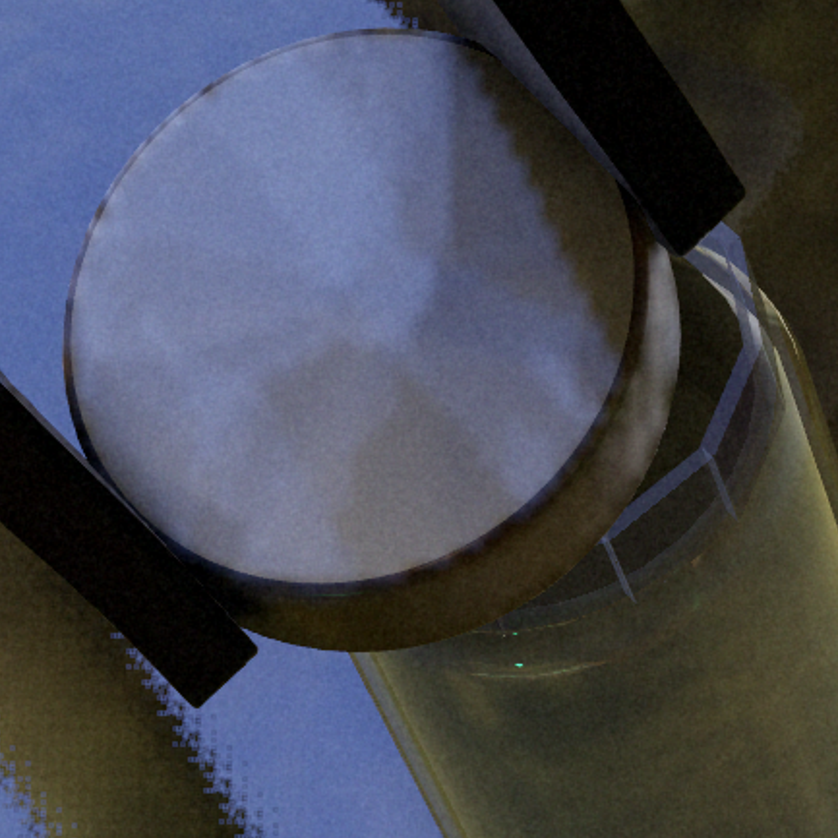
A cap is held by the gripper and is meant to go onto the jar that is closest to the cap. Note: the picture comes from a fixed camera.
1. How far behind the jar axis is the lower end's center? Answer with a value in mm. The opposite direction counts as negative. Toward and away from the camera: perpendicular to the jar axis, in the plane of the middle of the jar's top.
-2
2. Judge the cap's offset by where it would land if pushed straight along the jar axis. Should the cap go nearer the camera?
No
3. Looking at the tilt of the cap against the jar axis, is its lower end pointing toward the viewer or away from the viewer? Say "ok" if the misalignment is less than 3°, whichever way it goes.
away
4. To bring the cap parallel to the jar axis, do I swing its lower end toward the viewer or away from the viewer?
toward
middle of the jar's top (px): [507, 354]
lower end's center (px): [385, 366]
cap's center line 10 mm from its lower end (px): [354, 318]
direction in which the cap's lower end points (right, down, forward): [0.30, 0.29, 0.91]
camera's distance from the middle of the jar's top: 36.0 cm
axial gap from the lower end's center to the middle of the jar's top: 7 mm
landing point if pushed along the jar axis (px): [410, 417]
